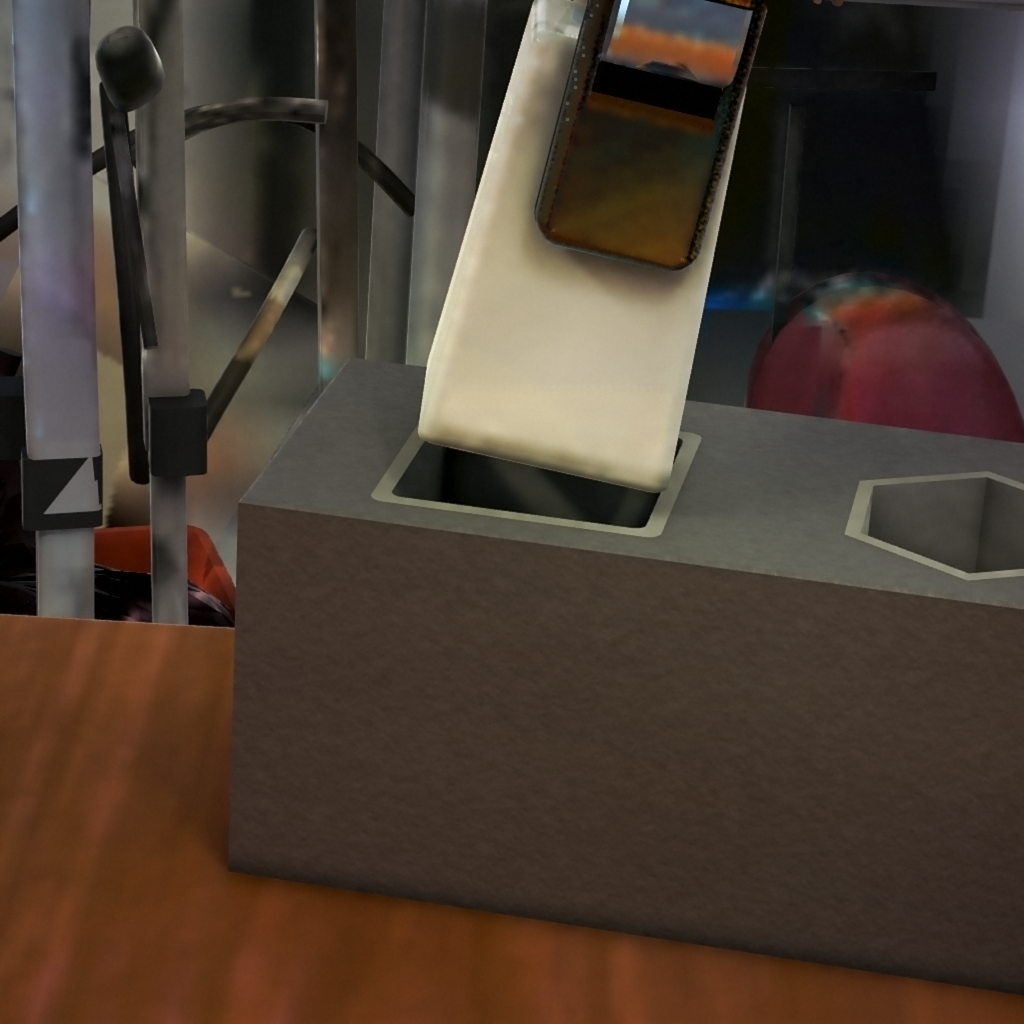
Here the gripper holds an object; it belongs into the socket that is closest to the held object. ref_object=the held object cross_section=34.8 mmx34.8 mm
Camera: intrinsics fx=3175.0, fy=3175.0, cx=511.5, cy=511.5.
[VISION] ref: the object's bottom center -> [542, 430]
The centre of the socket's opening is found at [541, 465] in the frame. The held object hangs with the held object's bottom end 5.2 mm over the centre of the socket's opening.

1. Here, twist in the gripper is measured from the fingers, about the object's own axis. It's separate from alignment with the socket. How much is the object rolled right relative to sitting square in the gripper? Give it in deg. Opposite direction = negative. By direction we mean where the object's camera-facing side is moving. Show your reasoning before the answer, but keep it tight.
Across its bottom, its midline runs from [421, 403] to [662, 457]
Square in the fingers, that would run from [420, 403] to [662, 456]
So it's rolled about 1° left
So: -1
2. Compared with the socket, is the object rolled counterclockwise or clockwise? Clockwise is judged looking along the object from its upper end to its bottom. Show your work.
Across its bottom, its midline runs from [421, 403] to [662, 457]
Matched to the socket, that would run from [423, 396] to [661, 464]
So it's rolled about 10° counterclockwise
So: counterclockwise
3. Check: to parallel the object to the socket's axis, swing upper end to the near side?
yes
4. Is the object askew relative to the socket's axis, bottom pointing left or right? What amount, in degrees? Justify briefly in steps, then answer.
Bottom at [542, 430]
20 mm back along its center line: [575, 296]
If it were straight, that would be at [551, 295]
The difference has a component of 23.9 px right
At about 7.26 px/mm, that's 23.9 / 7.26 = 3.3 mm
Its upper end leans asin(3.3 / 20) = 9° that way, so its bottom points left
So: left, 9°
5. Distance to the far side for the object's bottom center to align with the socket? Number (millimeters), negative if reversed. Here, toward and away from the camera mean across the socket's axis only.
-0.4
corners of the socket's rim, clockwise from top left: [446, 407], [684, 438], [644, 529], [389, 495]
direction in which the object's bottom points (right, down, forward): [-0.22, 0.92, 0.33]
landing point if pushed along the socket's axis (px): [540, 464]
